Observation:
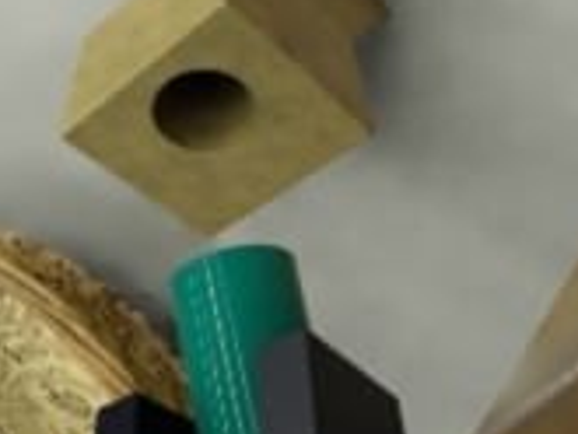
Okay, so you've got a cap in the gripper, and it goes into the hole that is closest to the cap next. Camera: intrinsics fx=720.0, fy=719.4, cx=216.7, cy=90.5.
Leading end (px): (233, 274)
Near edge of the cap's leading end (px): (238, 244)
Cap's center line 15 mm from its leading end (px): (254, 378)
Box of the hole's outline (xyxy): [151, 69, 257, 151]
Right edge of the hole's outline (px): (258, 112)
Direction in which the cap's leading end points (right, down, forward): [-0.17, -0.77, 0.61]
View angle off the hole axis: 39.8°
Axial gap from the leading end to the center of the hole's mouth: 35.5 mm
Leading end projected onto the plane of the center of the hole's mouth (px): (231, 118)

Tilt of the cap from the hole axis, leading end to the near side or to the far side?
Near side

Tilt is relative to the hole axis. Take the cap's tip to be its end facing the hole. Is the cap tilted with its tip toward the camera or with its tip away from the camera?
It's tilted 13.3° with its tip toward the camera.

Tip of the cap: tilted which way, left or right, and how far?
10.2° to the left

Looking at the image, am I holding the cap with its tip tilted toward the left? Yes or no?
Yes

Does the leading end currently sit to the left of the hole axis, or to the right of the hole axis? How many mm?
Right, 4.9 mm

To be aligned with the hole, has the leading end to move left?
Yes

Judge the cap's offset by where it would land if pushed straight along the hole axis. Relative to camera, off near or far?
Far

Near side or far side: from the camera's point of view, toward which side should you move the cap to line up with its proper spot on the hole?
Near side
